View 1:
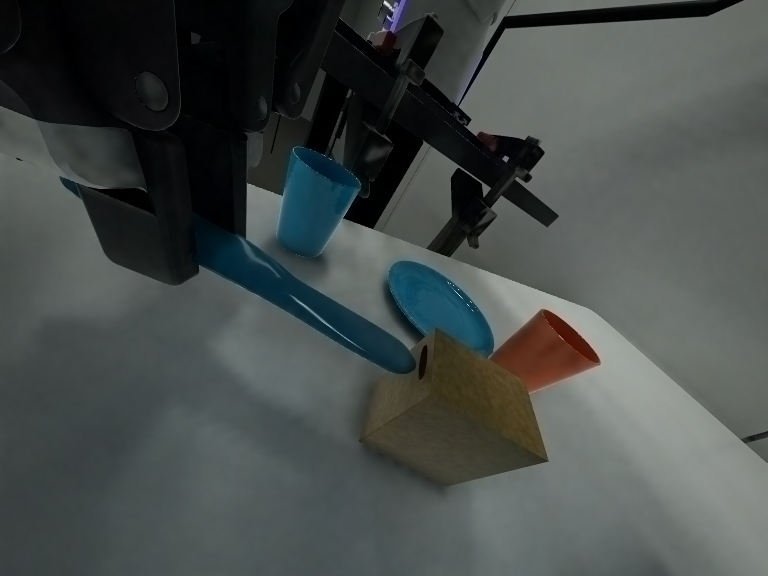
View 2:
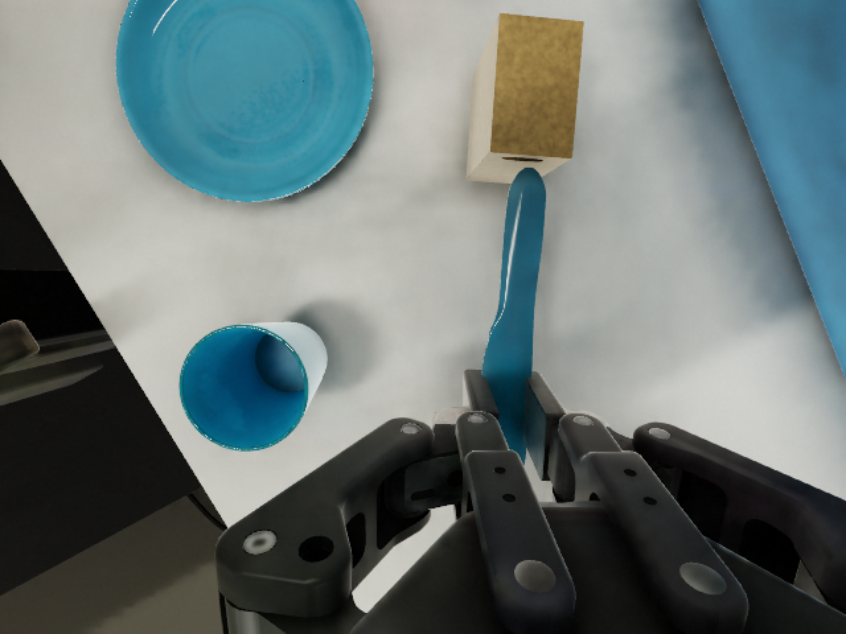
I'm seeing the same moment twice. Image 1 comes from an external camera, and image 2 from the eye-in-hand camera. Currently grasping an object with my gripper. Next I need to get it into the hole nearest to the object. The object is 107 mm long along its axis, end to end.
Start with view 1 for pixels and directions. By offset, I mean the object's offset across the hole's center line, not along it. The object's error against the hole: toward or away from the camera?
Toward

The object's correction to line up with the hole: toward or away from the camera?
Away

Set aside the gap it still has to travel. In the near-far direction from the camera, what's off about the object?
It's too near the camera.

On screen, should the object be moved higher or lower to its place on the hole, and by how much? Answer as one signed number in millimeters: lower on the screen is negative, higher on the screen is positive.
+2.8 mm
